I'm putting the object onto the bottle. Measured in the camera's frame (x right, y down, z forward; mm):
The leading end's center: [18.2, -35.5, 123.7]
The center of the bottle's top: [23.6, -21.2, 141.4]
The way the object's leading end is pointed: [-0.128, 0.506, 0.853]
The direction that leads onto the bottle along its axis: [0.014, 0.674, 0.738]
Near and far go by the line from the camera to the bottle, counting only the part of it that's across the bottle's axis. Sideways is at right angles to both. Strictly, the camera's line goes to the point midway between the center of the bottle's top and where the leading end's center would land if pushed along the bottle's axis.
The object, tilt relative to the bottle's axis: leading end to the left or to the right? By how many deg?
Left, 10°

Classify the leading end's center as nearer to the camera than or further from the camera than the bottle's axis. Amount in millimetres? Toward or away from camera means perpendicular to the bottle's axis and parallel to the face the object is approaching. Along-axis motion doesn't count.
Nearer, 2.2 mm

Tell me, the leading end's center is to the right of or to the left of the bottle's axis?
Left

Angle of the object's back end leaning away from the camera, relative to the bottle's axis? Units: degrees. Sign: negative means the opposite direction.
-10
